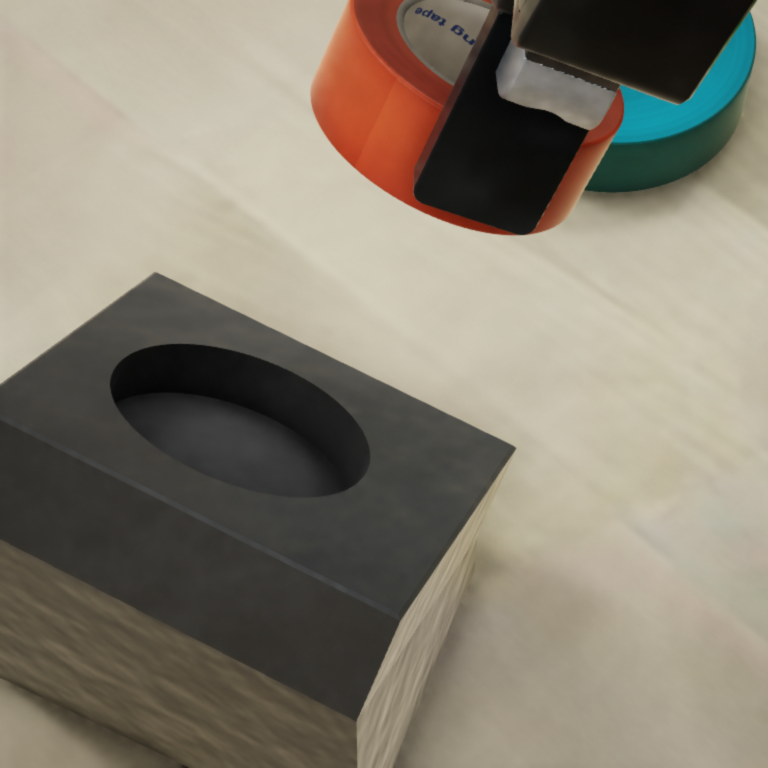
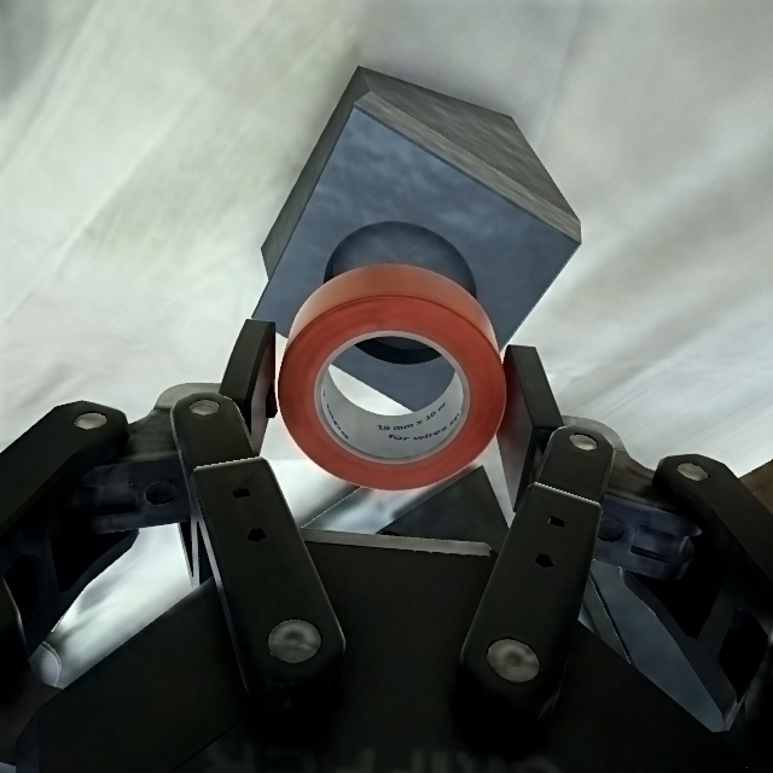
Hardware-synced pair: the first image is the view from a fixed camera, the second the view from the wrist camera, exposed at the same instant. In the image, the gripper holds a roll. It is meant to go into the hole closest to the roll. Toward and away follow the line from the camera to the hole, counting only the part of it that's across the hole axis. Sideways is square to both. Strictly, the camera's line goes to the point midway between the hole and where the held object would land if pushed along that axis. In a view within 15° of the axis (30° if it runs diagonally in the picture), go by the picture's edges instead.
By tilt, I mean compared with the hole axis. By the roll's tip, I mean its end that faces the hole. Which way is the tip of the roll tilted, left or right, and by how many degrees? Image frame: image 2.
Left, 10 degrees
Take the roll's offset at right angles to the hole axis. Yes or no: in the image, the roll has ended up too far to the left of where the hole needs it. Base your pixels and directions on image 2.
No
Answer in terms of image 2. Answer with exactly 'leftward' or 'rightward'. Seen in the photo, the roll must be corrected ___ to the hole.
leftward
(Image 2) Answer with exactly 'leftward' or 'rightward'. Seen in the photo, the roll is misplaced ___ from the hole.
rightward
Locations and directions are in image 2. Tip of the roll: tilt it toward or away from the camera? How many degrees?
Toward, 5°
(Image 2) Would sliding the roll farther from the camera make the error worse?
No
